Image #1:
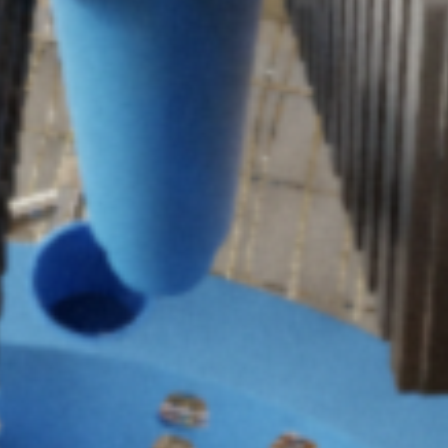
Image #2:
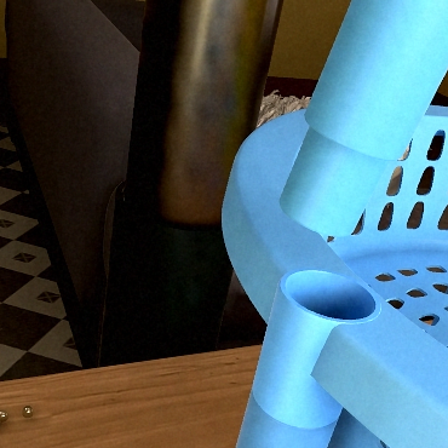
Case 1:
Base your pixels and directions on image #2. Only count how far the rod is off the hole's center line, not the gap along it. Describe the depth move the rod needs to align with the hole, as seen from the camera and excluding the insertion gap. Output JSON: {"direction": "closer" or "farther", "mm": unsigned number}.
{"direction": "closer", "mm": 6.7}
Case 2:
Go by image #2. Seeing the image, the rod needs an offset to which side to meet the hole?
The right
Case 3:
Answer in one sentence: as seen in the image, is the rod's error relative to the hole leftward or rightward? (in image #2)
Its error is leftward.
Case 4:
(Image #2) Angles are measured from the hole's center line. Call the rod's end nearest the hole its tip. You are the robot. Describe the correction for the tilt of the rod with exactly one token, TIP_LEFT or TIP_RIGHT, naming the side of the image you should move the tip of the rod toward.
TIP_RIGHT
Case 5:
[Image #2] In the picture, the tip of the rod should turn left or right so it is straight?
right
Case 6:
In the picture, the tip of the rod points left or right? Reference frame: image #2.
left
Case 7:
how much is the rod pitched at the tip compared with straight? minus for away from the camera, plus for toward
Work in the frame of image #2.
+3°
